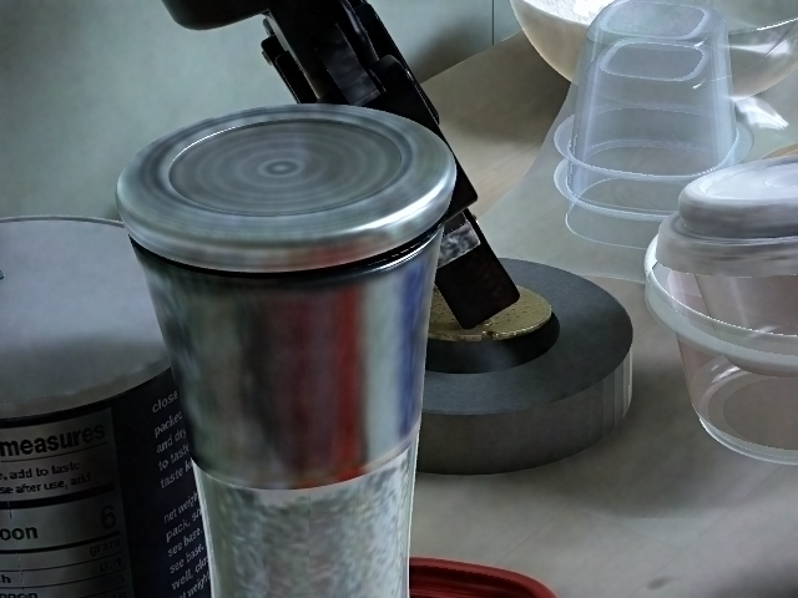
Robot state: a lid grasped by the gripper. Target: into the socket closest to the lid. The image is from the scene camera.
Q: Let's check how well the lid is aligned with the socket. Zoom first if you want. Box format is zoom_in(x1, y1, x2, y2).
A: zoom_in(330, 170, 650, 490)
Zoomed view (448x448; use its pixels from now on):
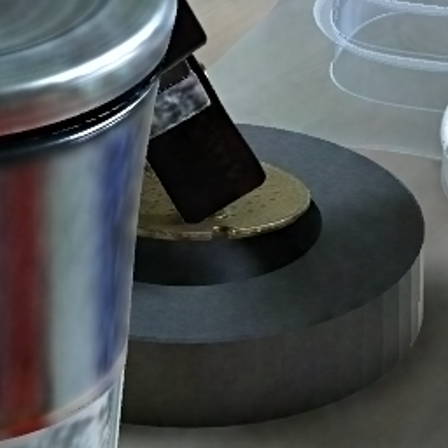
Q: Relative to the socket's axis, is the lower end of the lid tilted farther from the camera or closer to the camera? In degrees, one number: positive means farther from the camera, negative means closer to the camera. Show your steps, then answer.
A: Lower end at (183, 199)
10 mm back along its center line: (185, 159)
If it were straight, that would be at (182, 162)
The difference has a component of 3.1 px farther from the camera
At about 1.98 px/mm, that's 3.1 / 1.98 = 1.6 mm
Its top leans asin(1.6 / 10) = 9° that way, so its lower end points closer to the camera
So: -9
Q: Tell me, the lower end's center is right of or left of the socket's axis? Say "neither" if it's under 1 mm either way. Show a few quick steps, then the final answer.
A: Lower end at (183, 199), socket at (193, 223)
Gap along the axis ≈ 5.6 mm
Pushed straight in, it lands at (184, 220)
Its miss has a component of 9.4 px left
Scale that way ≈ 4.27 px/mm
Offset = 9.4 / 4.27 = 2.2 mm
So: left
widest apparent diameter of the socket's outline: 255 px
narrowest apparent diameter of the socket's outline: 122 px
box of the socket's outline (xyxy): [67, 164, 321, 286]
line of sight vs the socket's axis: 61 deg
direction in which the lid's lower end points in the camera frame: [-0.04, 0.94, 0.33]
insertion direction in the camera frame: [0.03, 0.88, 0.47]
